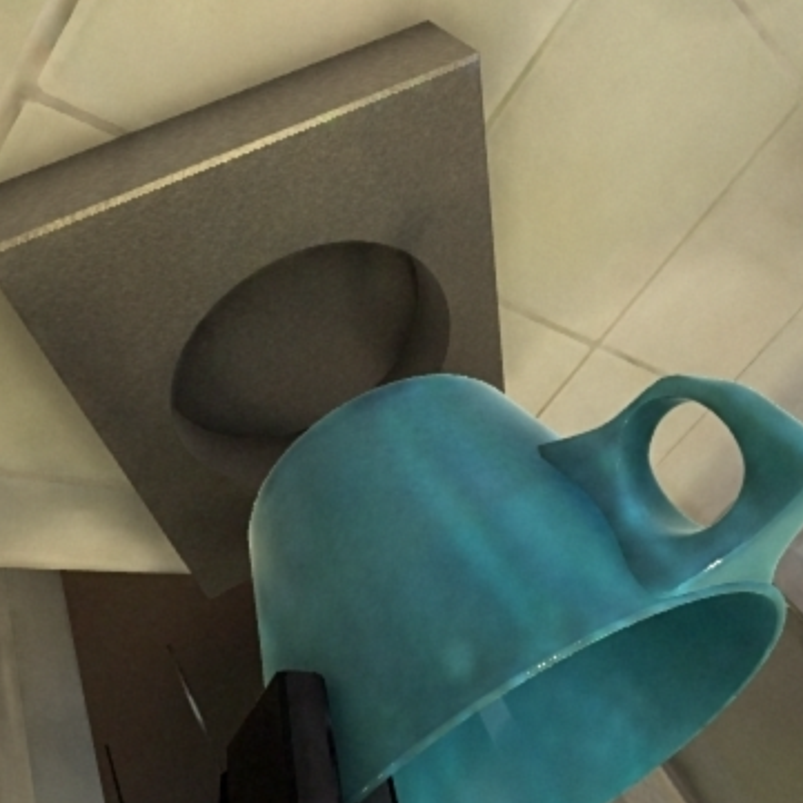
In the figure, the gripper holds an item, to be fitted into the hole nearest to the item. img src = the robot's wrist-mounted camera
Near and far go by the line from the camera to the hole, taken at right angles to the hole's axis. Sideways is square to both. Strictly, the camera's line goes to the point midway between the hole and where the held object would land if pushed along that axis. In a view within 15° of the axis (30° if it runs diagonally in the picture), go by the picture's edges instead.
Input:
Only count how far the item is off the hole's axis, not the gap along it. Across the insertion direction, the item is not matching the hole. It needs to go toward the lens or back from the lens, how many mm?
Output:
Toward the lens, 4.8 mm.
